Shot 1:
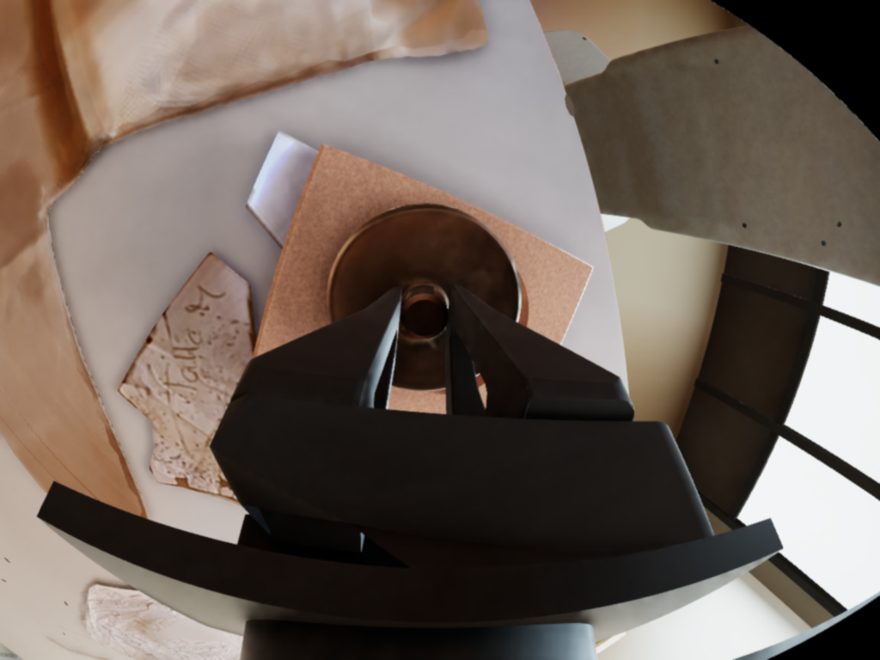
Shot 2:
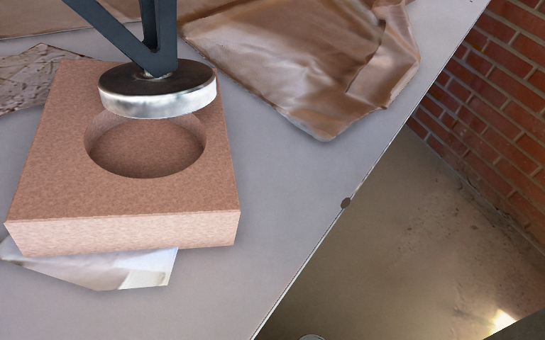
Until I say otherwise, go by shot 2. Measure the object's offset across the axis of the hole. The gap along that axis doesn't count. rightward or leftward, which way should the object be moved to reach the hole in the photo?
leftward

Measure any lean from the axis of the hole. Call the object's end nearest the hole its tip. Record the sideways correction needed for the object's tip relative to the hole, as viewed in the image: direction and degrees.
Left, 6°

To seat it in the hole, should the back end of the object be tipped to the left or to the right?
right

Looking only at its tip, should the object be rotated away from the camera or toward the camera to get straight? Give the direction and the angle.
Away from the camera, 15°

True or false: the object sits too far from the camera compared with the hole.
True

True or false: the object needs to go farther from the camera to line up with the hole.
False
